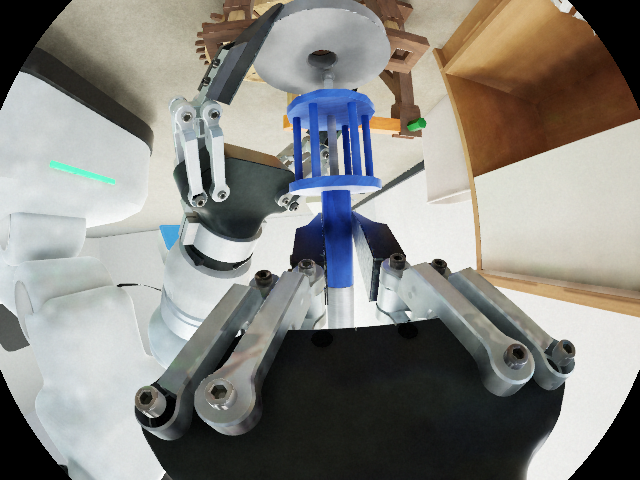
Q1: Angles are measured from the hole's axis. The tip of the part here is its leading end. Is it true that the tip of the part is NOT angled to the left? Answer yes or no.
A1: yes

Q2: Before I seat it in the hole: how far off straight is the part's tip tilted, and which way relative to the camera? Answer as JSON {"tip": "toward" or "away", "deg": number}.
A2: {"tip": "toward", "deg": 5.8}

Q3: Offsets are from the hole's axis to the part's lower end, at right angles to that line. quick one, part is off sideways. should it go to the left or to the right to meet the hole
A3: to the left

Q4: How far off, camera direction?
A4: 9.4 mm too far from the camera.

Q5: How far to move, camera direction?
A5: 9.4 mm toward the camera.
